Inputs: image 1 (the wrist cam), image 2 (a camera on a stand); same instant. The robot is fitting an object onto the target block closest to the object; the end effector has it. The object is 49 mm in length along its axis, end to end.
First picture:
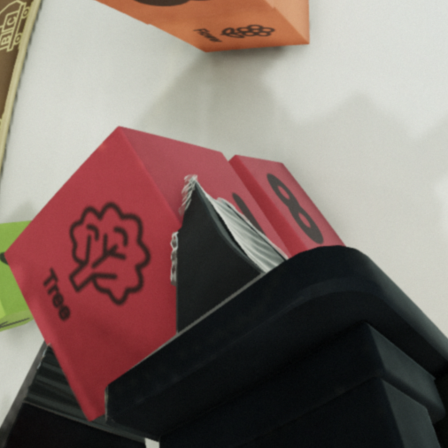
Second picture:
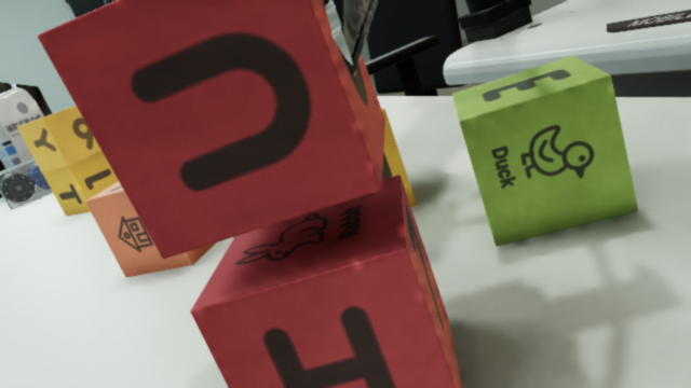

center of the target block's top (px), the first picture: (226, 259)
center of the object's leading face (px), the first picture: (205, 265)
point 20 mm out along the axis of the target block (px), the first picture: (197, 268)
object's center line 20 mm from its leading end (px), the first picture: (170, 271)
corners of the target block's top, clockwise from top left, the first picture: (139, 244), (235, 152), (329, 277), (216, 357)
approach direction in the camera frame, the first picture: [0.50, -0.12, 0.86]
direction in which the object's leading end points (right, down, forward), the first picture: [0.51, -0.07, 0.85]
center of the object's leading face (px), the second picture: (288, 181)
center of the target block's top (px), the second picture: (308, 233)
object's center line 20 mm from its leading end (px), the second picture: (254, 105)
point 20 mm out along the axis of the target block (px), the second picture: (279, 160)
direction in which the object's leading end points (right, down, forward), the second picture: [0.35, 0.87, 0.34]
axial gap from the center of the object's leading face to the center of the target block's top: 14.4 mm
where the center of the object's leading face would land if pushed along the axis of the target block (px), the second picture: (309, 233)
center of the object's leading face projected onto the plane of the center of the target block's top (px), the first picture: (225, 258)
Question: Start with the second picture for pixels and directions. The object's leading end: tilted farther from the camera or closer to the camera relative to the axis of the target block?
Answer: farther
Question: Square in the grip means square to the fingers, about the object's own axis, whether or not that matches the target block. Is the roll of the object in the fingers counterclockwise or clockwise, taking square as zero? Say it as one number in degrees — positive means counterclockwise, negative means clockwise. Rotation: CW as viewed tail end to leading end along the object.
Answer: -2
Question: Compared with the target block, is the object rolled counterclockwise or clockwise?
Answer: clockwise
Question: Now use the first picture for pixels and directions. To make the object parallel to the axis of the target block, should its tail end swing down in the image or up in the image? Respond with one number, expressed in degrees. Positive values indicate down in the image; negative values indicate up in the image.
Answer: 3
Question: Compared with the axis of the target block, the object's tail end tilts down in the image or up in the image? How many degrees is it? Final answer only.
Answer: 3 degrees up
